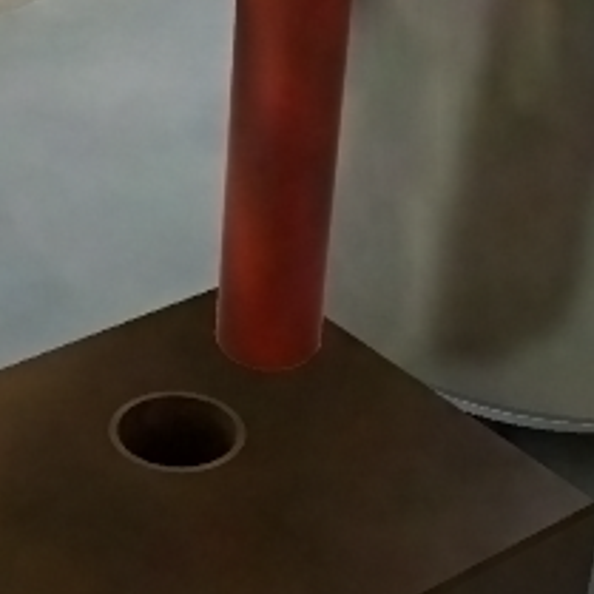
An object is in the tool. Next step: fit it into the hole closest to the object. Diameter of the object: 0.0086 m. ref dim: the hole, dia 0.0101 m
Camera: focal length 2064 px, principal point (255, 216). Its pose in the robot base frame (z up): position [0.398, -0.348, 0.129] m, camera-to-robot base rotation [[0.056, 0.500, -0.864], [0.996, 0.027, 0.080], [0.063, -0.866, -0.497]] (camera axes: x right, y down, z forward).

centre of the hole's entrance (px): (177, 430)
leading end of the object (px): (267, 341)
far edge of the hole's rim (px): (180, 395)
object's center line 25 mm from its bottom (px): (288, 69)
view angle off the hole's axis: 54.2 deg
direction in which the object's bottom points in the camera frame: [-0.06, 0.85, 0.52]
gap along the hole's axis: 9 mm
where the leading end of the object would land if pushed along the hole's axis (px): (260, 429)
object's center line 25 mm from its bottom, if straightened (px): (289, 65)

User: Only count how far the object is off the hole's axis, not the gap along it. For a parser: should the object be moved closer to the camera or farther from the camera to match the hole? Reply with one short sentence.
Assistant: It should be moved closer to the camera.

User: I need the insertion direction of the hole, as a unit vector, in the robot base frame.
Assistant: [0.00, 0.00, -1.00]

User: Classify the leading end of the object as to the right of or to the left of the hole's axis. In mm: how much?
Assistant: right, 7 mm

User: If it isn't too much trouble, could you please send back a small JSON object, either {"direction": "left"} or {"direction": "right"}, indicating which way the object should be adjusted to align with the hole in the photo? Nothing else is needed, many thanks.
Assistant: {"direction": "left"}

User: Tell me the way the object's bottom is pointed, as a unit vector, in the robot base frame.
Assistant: [-0.03, 0.00, -1.00]

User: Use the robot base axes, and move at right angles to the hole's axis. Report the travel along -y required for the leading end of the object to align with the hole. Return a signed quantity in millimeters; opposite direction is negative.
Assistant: 7

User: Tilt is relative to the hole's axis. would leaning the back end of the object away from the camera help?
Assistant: yes

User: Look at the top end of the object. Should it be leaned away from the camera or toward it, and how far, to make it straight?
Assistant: Away from the camera, 1.6 degrees
